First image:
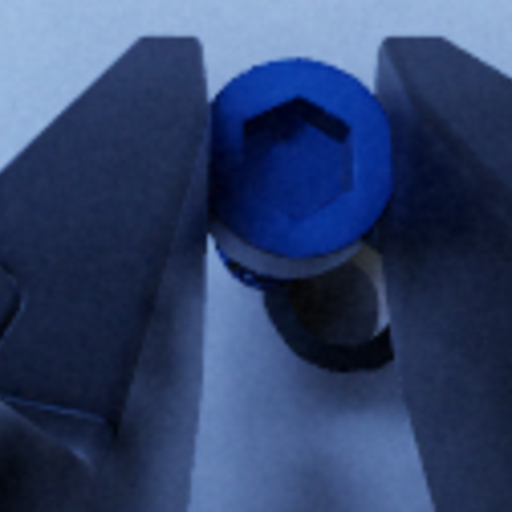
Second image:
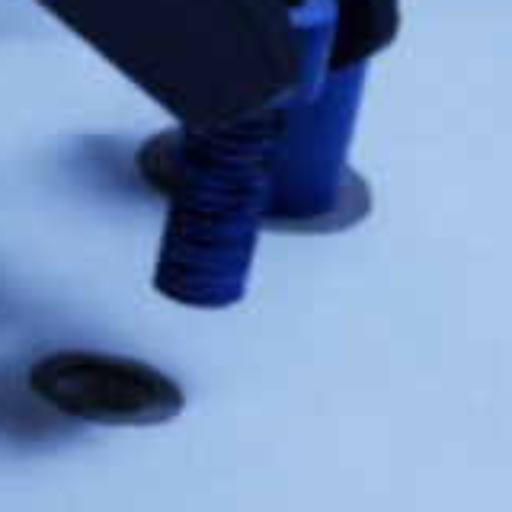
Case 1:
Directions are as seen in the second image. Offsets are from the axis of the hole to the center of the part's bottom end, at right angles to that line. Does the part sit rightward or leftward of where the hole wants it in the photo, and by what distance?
Rightward, 5.8 mm

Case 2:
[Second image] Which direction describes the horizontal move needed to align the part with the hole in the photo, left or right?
Left

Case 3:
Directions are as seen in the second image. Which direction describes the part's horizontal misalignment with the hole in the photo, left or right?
Right

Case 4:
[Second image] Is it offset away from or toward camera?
Away

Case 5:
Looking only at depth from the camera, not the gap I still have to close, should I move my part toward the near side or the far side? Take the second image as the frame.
Toward the near side.

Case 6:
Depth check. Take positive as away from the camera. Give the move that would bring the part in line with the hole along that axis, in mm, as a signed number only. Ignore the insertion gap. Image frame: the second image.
-4.8
